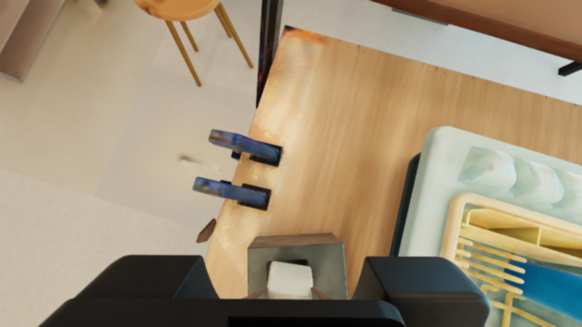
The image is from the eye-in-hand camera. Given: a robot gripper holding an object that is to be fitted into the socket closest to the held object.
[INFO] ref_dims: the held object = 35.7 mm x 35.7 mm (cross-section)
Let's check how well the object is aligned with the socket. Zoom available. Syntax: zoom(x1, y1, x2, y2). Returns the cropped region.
zoom(240, 210, 340, 310)
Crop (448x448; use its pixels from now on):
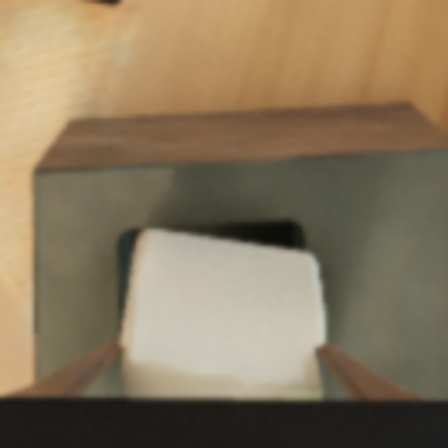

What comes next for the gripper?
Tilt the object's tail end 3.9 deg farther from the camera, pivoting on its leading end. Roll it 11.0 deg counterclockwise, as seen from its tail end. Shift the object 0.8 mm closer to the camera. Then slide it straight in.

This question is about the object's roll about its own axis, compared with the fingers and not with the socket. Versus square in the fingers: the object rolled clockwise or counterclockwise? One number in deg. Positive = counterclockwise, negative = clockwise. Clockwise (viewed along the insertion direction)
-8.0
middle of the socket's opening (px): (214, 324)
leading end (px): (215, 337)
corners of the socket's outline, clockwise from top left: (116, 229), (303, 219), (315, 421), (122, 432)
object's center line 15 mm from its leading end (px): (214, 368)
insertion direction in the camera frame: [-0.02, 0.15, 0.99]
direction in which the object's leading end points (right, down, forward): [0.00, 0.21, 0.98]
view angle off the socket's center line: 21.5 deg
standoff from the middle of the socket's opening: 4.3 mm
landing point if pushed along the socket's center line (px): (215, 328)
